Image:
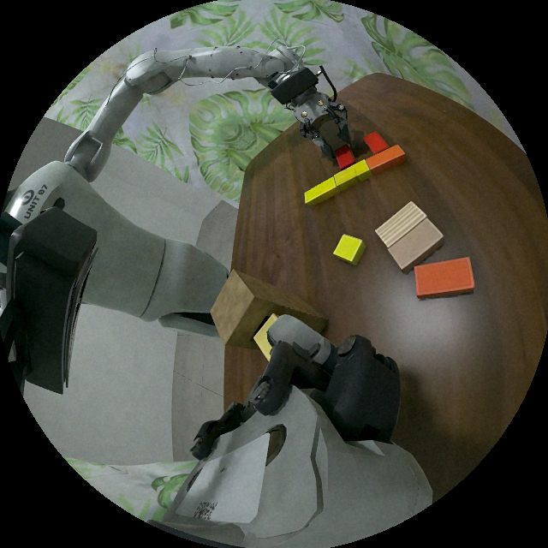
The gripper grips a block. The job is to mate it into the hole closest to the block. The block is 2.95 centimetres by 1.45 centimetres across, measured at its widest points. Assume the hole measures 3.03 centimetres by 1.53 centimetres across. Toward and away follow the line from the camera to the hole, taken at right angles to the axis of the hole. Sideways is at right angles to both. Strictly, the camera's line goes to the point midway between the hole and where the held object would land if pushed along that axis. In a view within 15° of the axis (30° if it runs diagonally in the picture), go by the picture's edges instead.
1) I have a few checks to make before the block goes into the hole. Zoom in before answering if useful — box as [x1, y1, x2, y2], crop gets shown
[220, 270, 320, 370]
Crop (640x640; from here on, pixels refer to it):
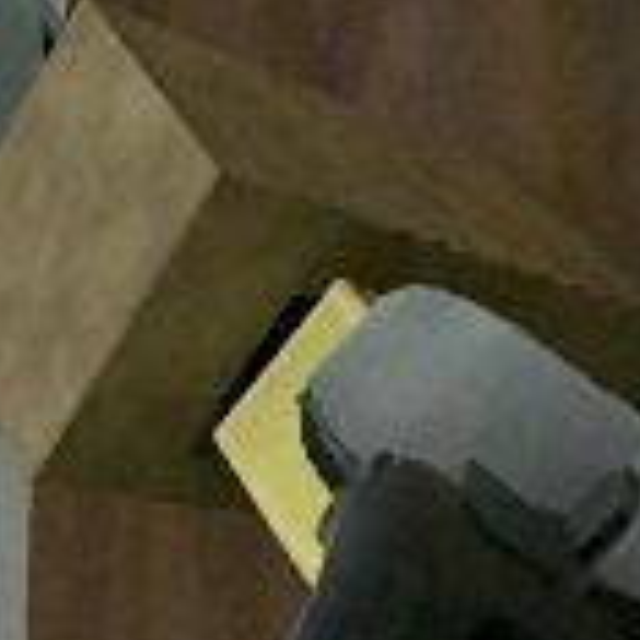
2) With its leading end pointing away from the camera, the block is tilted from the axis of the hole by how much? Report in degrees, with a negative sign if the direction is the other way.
2
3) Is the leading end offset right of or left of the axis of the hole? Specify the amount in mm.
4.5 mm right
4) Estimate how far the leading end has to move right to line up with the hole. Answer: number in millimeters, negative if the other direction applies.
-4.5
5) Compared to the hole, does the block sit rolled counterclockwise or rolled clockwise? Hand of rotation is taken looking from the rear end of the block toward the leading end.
clockwise
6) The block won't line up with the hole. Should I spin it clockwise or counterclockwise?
Spin it 8° counterclockwise.
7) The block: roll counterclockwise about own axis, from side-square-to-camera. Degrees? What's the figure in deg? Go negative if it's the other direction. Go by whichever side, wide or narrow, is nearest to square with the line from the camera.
21
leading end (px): [306, 370]
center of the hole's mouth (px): [277, 384]
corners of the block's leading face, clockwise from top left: [337, 274], [403, 306], [279, 457], [208, 434]
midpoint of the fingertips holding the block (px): [445, 577]
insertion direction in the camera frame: [-0.48, -0.43, 0.76]
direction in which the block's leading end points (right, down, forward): [-0.47, -0.40, 0.78]
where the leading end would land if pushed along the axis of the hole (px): [297, 357]
